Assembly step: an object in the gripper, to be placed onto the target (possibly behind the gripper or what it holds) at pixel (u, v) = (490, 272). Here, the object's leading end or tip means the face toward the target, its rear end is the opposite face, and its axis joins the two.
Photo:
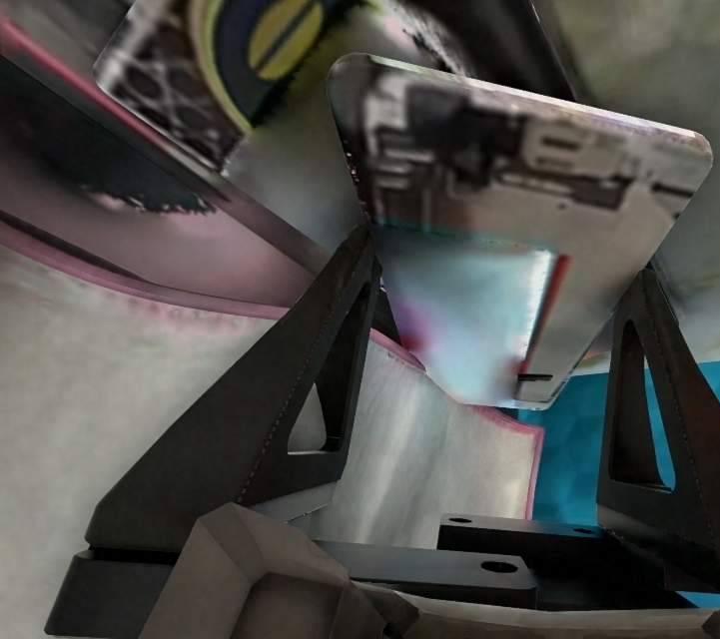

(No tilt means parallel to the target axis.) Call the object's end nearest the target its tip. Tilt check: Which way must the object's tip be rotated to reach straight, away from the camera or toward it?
The tip must be rotated 4° toward the camera.
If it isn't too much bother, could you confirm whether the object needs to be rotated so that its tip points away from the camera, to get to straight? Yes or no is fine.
No
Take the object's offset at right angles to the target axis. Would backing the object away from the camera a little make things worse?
Yes
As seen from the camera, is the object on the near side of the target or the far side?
far
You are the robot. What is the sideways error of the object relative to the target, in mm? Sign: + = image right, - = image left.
+1.9 mm
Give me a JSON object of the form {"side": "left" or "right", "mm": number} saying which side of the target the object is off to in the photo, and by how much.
{"side": "right", "mm": 1.9}
